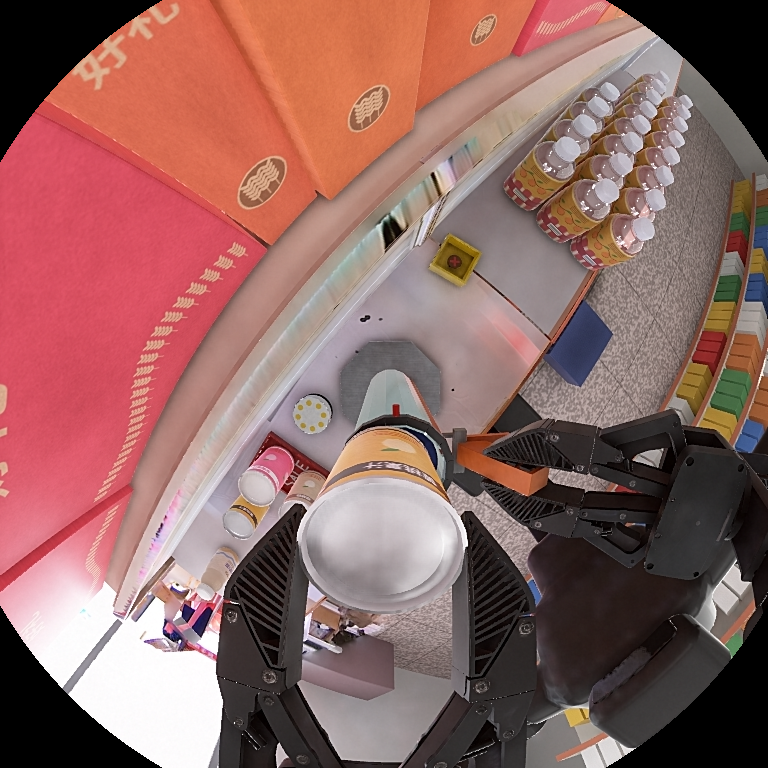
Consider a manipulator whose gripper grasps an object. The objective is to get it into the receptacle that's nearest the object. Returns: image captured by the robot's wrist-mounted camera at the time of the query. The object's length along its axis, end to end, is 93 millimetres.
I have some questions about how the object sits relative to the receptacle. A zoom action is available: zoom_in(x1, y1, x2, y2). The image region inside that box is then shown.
zoom_in(220, 360, 530, 670)
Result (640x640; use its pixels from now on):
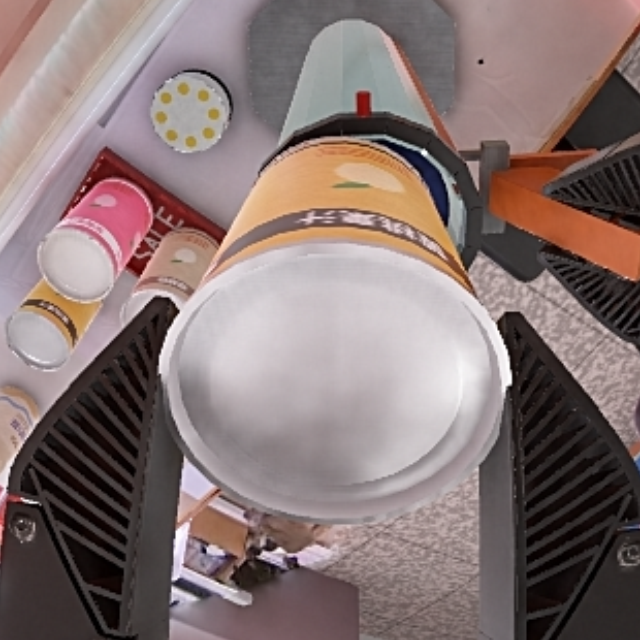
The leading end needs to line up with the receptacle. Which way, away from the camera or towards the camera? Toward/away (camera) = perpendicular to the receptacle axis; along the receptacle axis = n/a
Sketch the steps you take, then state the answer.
Leading end at (339, 232), receptacle at (365, 231)
Gap along the axis ≈ 8.8 mm
Pushed straight in, it lands at (339, 220)
Its miss has a component of 12.1 px towards the camera
Scale that way ≈ 2.76 px/mm
Offset = 12.1 / 2.76 = 4.4 mm
Final answer: away
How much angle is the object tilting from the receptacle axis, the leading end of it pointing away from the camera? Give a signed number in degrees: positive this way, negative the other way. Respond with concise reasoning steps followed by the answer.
If it were straight, the object would be seen about 26° from end-on
It's seen about 19° from end-on
Its back end leans 26 - 19 = 7° towards the camera, so its leading end points away from the camera
Final answer: 7
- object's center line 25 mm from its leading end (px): (338, 262)
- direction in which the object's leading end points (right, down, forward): [0.01, -0.05, 1.00]
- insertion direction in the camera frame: [0.01, -0.17, 0.99]
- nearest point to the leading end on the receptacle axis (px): (366, 244)
